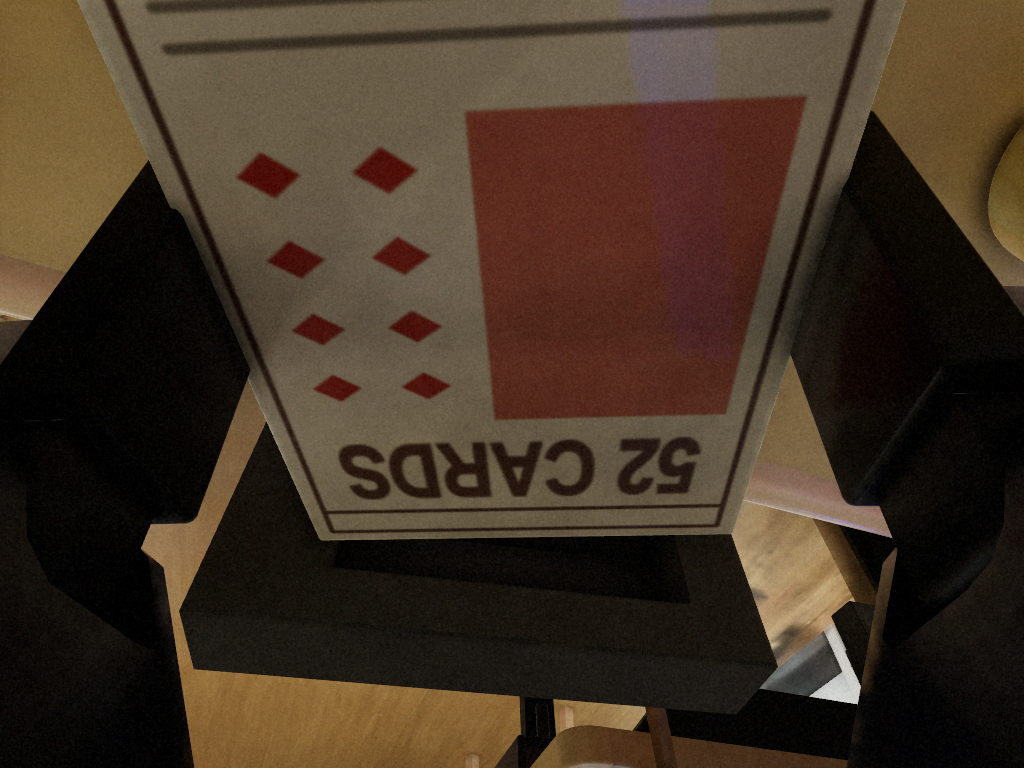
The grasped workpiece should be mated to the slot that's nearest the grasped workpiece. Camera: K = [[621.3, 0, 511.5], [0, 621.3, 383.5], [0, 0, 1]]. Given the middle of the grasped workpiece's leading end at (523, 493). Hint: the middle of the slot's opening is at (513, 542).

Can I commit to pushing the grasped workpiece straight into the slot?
Not yet. Tilt the grasped workpiece's back end 12° right and 7° farther from the camera, pivoting on its leading end. Shift the grasped workpiece 1 mm right and 3 mm farther from the camera. Then guide it straight in.
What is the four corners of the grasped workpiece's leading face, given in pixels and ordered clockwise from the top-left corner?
(342, 456), (708, 448), (734, 536), (318, 542)
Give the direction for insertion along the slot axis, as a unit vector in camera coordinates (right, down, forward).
[-0.18, 0.78, 0.60]
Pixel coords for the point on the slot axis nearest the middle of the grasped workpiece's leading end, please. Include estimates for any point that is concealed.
(530, 483)
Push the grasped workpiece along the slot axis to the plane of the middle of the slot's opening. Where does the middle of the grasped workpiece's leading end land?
(506, 552)
